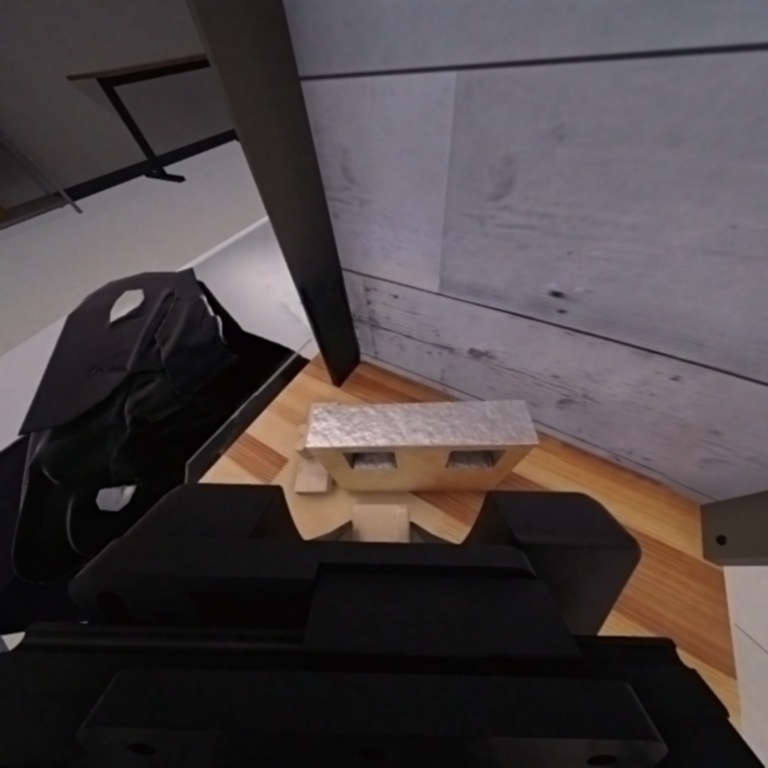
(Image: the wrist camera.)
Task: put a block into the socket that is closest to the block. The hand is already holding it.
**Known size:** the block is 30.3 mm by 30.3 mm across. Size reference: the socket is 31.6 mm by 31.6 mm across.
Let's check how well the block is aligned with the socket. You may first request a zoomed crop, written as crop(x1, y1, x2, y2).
crop(280, 440, 430, 590)
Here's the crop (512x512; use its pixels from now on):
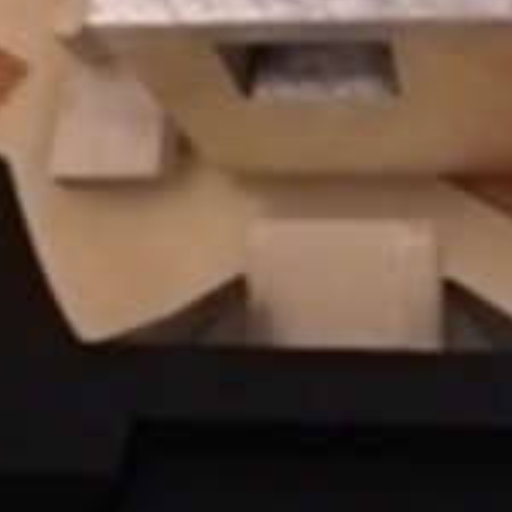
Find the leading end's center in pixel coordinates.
(351, 235)
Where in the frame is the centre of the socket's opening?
(311, 72)
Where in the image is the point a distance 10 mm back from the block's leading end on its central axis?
(350, 302)
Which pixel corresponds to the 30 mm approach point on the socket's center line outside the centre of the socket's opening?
(304, 248)
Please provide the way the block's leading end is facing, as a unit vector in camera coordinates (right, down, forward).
[0.02, -0.81, 0.59]
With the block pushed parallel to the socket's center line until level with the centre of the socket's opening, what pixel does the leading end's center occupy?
(354, 72)
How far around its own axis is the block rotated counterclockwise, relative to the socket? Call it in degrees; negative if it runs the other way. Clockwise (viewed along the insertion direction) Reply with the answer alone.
-1
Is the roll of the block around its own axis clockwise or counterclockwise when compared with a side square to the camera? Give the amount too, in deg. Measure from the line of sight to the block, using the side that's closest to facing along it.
Counterclockwise, 5°
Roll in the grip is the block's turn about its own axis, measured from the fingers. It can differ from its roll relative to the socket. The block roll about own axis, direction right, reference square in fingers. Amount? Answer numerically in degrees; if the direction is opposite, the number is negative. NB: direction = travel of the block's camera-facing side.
-5
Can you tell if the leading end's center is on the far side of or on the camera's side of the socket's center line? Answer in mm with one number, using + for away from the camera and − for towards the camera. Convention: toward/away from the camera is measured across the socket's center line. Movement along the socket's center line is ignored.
0
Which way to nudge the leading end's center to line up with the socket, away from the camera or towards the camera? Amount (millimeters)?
0 mm
